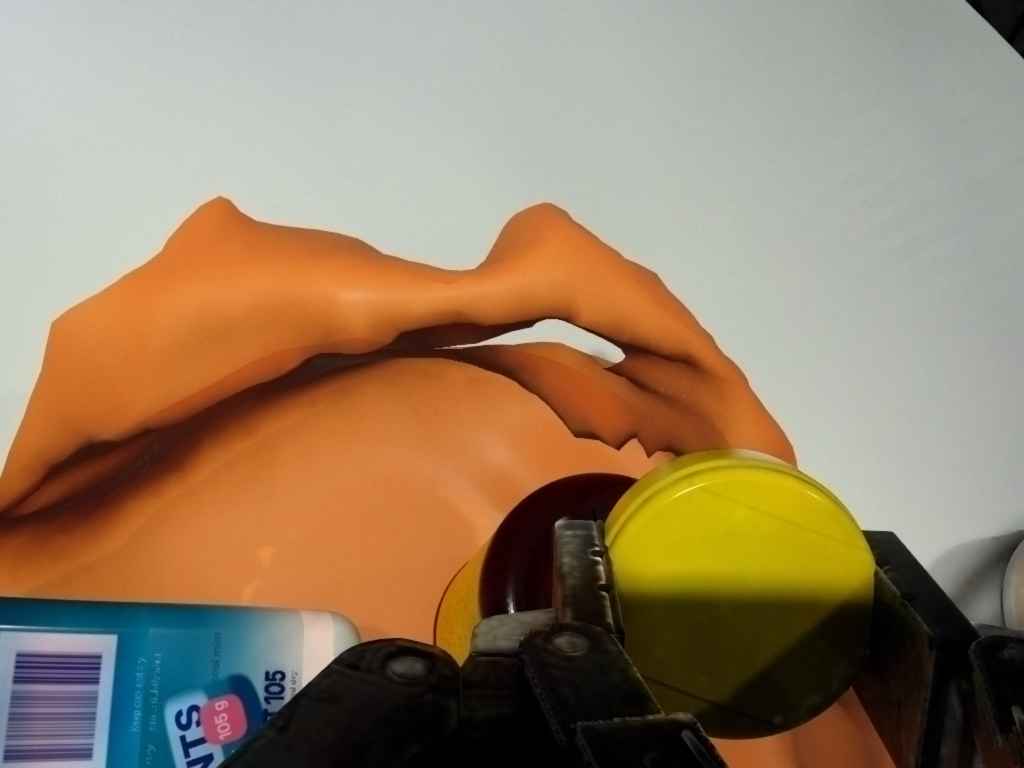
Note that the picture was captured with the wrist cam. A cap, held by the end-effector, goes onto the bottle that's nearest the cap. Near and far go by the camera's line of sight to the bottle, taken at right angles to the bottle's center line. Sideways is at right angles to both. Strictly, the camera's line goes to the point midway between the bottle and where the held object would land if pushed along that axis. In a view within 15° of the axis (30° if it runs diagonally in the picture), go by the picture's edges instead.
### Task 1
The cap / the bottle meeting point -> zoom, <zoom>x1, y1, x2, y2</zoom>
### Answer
<zoom>460, 348, 880, 768</zoom>
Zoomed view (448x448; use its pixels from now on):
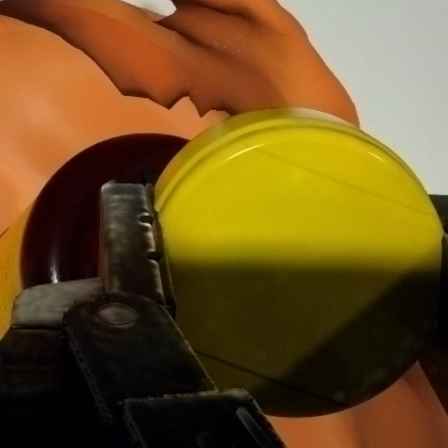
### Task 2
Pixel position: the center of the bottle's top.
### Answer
(199, 244)
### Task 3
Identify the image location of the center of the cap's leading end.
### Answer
(280, 243)
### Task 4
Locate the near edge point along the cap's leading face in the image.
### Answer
(148, 285)
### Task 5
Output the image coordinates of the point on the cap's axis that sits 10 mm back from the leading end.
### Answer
(293, 266)
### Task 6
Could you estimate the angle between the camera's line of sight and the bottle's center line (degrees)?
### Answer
20
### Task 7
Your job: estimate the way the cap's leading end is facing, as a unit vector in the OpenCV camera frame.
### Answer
[0.02, -0.14, 0.99]
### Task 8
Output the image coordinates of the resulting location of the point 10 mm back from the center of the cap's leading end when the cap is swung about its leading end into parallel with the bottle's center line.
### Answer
(307, 231)
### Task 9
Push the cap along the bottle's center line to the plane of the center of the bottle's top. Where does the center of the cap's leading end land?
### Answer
(230, 265)
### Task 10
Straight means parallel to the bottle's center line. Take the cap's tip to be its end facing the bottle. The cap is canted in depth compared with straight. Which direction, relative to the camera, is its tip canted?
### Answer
Away from the camera
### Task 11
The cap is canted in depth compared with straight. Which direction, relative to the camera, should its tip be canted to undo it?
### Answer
Toward the camera
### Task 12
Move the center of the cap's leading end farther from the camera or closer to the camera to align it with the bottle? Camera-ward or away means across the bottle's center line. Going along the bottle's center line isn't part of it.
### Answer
Closer
